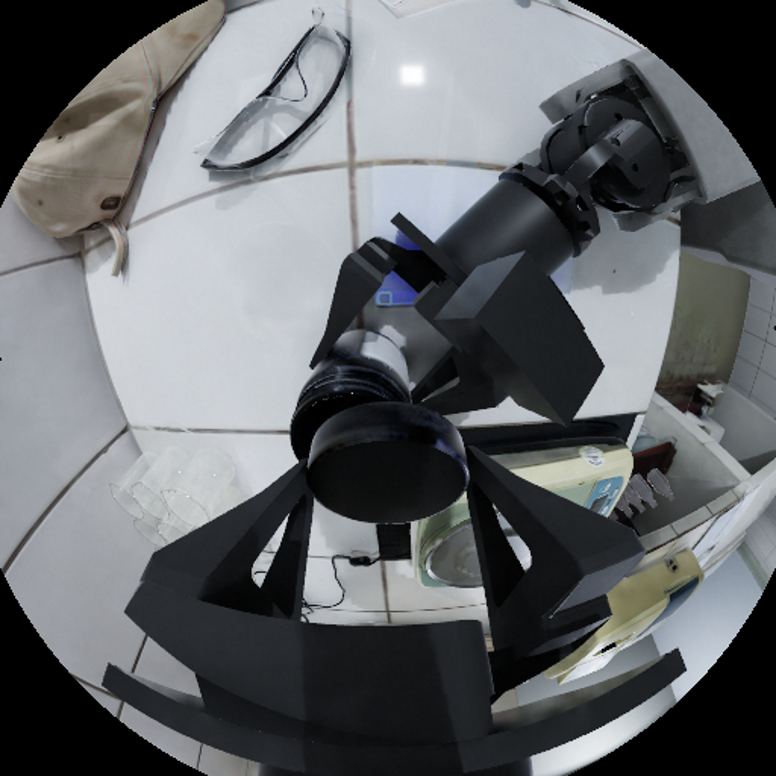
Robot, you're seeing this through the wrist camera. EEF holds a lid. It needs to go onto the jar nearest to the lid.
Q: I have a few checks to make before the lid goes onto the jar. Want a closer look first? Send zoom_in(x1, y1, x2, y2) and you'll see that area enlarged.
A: zoom_in(220, 260, 580, 620)
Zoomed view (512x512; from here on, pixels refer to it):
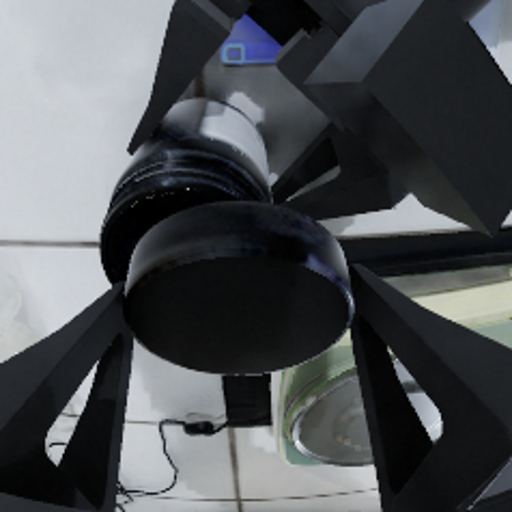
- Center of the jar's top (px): (183, 266)
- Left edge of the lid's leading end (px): (130, 273)
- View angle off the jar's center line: 39 degrees
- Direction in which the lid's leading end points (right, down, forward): [-0.02, -0.62, 0.79]
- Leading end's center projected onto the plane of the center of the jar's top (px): (238, 259)
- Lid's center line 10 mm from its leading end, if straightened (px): (238, 304)
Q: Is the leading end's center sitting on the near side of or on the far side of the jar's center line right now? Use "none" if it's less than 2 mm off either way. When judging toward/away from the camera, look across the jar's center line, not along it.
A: Near side
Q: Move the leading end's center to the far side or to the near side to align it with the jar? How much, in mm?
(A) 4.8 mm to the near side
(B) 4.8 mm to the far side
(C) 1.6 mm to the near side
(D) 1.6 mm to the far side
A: B
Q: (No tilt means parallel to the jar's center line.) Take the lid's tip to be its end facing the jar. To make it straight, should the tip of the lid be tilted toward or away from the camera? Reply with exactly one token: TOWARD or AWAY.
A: AWAY
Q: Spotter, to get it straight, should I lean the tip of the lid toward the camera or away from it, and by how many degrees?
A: Away from the camera, 12°
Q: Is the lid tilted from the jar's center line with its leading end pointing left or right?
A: Left
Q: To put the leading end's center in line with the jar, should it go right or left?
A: Left
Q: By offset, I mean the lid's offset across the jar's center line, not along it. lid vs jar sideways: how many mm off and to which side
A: 17.7 mm, right
